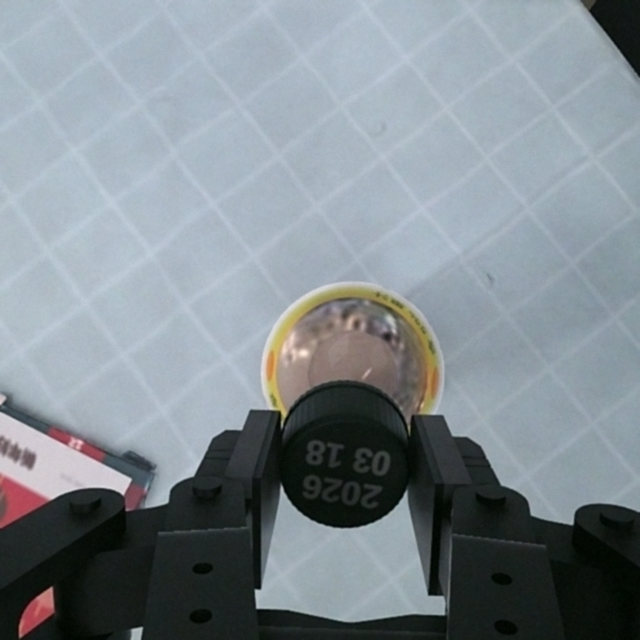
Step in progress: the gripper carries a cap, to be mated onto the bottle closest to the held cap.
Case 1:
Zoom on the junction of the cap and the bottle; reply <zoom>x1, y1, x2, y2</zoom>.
<zoom>220, 290, 550, 620</zoom>
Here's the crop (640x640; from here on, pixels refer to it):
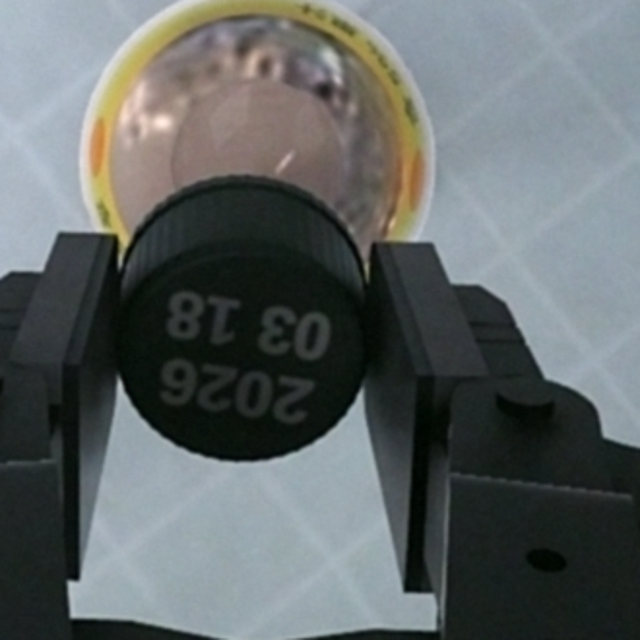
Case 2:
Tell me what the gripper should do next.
Swing the cap's back end 23 deg toward the top of the picture, pivoting on its leading end. Move the cap 2.1 mm to the right and 14.9 mm toward the top of the picture. Then slide it straight on.
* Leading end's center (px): (242, 286)
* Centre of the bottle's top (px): (256, 164)
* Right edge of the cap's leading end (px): (366, 287)
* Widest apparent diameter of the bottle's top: 173 px
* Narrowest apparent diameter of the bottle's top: 170 px
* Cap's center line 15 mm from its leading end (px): (242, 351)
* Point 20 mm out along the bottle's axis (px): (258, 165)
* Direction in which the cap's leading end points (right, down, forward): [0.04, -0.32, 0.95]
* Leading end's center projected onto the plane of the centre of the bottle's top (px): (242, 268)
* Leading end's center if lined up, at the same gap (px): (258, 165)
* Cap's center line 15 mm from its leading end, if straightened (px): (241, 299)
